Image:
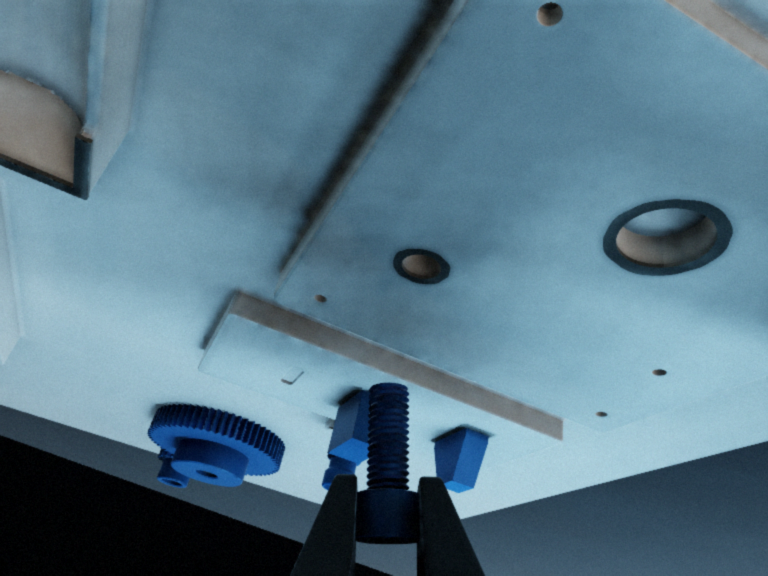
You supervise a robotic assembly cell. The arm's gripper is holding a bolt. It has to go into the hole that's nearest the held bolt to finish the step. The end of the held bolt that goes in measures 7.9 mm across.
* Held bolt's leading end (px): [389, 389]
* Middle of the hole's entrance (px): [421, 267]
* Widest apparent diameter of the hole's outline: 39 px
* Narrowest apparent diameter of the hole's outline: 23 px
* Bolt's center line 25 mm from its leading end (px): [387, 523]
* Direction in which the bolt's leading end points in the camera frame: [0.02, -0.88, 0.47]
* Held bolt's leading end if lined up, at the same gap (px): [398, 386]
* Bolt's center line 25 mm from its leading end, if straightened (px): [363, 518]
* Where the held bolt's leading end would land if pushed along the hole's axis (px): [412, 271]

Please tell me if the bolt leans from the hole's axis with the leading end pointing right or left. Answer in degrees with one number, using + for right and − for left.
-10

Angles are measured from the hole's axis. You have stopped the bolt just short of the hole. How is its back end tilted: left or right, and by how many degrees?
Right, 10°

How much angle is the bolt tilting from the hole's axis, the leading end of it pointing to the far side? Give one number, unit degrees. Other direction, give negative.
-5

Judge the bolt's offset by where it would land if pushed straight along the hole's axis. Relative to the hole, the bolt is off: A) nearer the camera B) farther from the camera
B

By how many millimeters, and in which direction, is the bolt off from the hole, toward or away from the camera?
2.2 mm away from the camera
